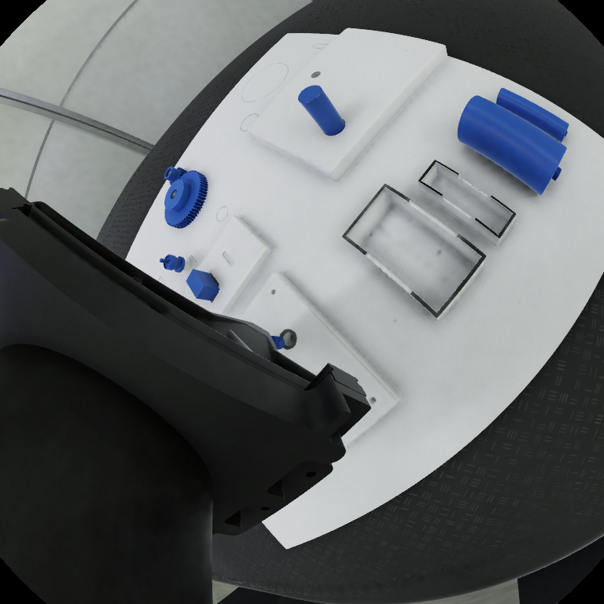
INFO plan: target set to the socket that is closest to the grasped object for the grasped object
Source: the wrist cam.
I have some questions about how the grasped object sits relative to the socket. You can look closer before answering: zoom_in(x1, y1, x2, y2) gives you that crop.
zoom_in(220, 300, 320, 400)
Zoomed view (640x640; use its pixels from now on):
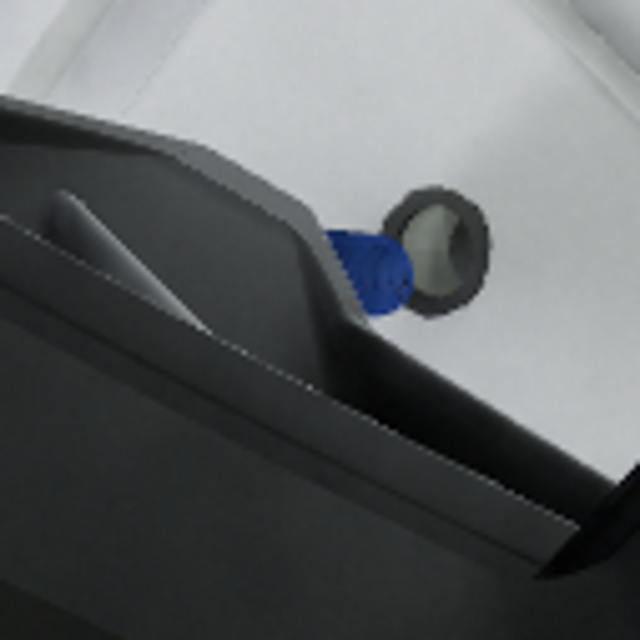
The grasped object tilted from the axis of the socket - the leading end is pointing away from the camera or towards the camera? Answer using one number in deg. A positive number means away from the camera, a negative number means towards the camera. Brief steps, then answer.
If it were straight, the grasped object would be seen about 34° from end-on
It's seen about 33° from end-on
Its rear end leans 34 - 33 = 1° towards the camera, so its leading end points away from the camera
Final answer: 1
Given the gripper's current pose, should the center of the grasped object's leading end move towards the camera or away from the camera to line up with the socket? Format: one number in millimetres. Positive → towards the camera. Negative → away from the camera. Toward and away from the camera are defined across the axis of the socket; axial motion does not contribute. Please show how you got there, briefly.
Leading end at (377, 275), socket at (433, 251)
Gap along the axis ≈ 3.1 mm
Pushed straight in, it lands at (395, 274)
Its miss has a component of 39.0 px away from the camera
Scale that way ≈ 8.7 px/mm
Offset = 39.0 / 8.7 = 4.5 mm
Final answer: 4.5
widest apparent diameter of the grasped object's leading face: 85 px
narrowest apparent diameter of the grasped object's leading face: 71 px
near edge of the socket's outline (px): (473, 250)
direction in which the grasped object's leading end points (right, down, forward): [0.47, 0.15, 0.87]
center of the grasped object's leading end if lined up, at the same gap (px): (415, 252)
